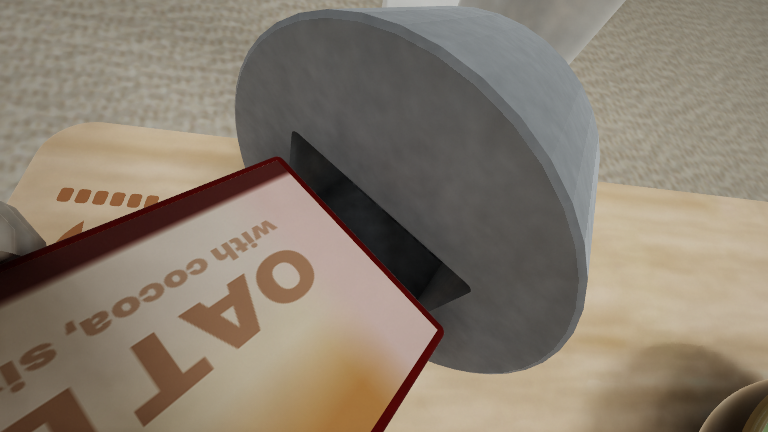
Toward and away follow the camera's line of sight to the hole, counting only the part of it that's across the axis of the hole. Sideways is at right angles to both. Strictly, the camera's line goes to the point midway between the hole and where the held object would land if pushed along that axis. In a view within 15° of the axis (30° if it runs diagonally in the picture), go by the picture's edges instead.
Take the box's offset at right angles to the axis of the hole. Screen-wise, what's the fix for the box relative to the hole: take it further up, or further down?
Take it further up on the screen.

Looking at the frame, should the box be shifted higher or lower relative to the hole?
Higher

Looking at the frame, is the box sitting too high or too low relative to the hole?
Too low

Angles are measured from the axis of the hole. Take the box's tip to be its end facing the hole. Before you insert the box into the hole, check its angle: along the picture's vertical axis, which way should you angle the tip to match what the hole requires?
Up

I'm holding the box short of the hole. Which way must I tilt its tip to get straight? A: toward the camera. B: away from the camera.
B

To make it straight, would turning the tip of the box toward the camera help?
No
